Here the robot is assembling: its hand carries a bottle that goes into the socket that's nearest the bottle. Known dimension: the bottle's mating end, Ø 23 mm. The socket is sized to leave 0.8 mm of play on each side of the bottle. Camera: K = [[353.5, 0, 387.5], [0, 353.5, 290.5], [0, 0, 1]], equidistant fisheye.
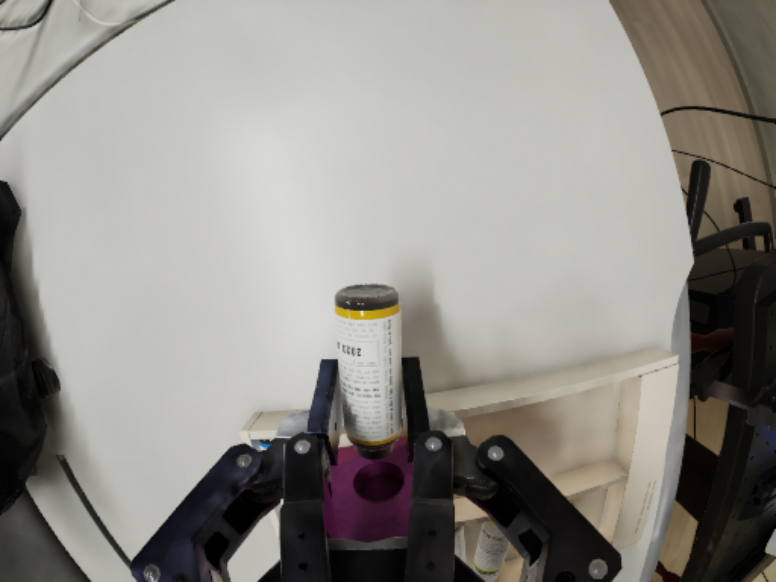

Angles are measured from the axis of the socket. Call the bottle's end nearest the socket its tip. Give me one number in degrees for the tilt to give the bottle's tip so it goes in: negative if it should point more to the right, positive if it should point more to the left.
-9°
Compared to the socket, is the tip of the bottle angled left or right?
Left.
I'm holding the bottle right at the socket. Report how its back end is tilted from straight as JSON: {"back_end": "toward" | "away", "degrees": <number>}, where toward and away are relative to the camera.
{"back_end": "away", "degrees": 6}
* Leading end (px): (374, 447)
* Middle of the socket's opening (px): (378, 480)
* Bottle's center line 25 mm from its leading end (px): (371, 399)
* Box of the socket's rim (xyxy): [353, 461, 404, 501]
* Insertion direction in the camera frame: [0.15, 0.91, 0.38]
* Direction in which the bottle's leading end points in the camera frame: [0.02, 0.97, 0.25]
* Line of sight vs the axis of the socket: 38°
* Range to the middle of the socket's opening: 17.6 cm
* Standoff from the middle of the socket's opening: 24 mm
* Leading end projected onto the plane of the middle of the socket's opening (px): (383, 479)
